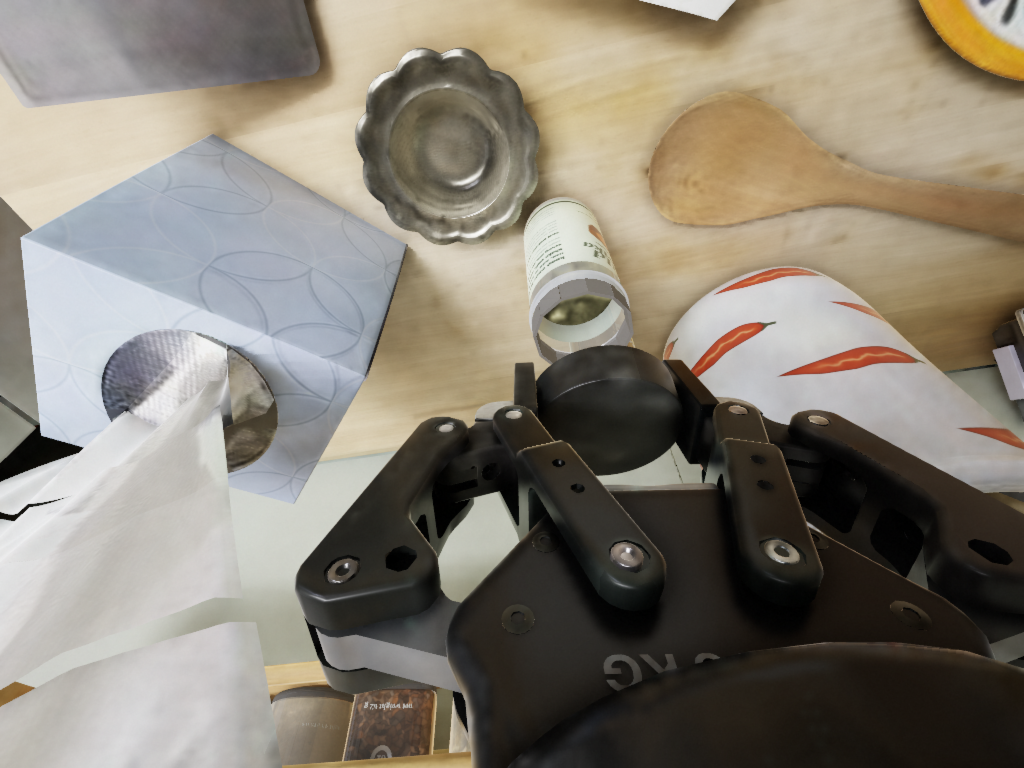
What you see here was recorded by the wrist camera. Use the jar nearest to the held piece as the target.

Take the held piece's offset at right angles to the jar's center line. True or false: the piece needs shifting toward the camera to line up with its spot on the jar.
False
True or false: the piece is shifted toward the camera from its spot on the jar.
True
